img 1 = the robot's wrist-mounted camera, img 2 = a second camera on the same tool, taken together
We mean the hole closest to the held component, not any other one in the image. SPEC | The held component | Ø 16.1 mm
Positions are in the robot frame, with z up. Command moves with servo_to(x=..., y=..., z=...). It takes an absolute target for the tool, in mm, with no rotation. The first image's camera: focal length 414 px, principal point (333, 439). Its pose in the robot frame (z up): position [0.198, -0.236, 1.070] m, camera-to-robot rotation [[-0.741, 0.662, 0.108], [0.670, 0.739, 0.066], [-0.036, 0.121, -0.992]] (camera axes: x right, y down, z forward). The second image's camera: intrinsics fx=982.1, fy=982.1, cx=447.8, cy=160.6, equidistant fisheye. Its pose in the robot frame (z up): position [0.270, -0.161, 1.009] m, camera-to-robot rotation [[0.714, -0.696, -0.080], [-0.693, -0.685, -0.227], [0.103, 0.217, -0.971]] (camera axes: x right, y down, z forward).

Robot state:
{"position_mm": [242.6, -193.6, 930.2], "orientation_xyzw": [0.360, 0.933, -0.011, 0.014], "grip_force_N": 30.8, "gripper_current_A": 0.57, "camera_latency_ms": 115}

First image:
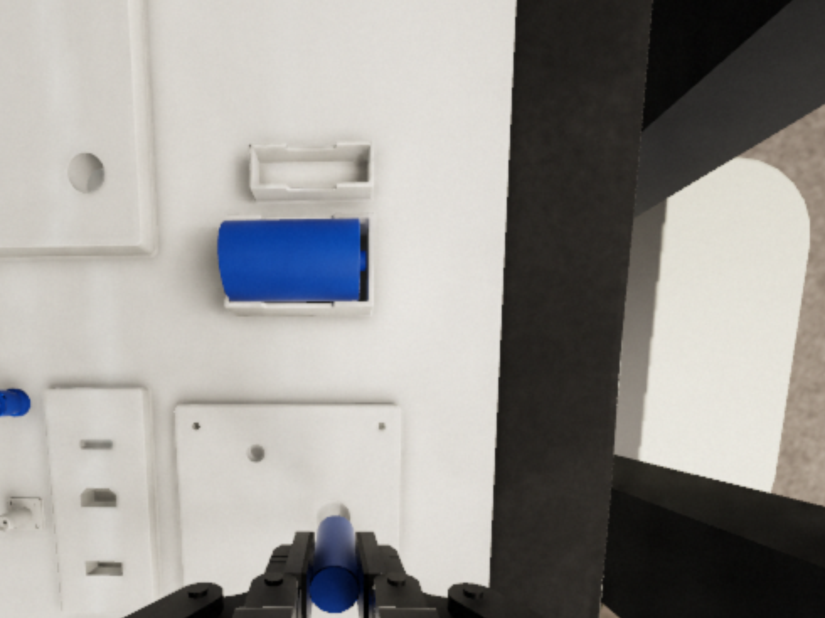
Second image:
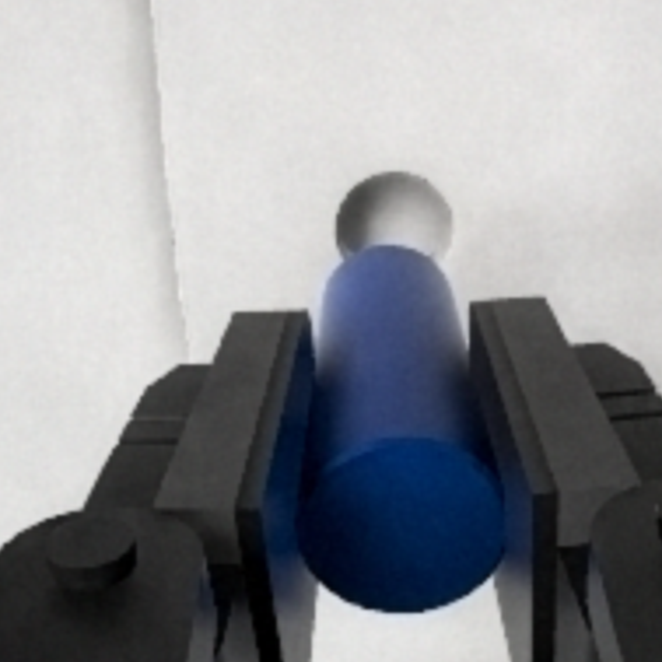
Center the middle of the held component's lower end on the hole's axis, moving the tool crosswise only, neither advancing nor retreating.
servo_to(x=245.4, y=-193.9, z=930.2)
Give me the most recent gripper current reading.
0.57 A
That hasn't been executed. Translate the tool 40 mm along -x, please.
servo_to(x=202.6, y=-193.6, z=930.2)
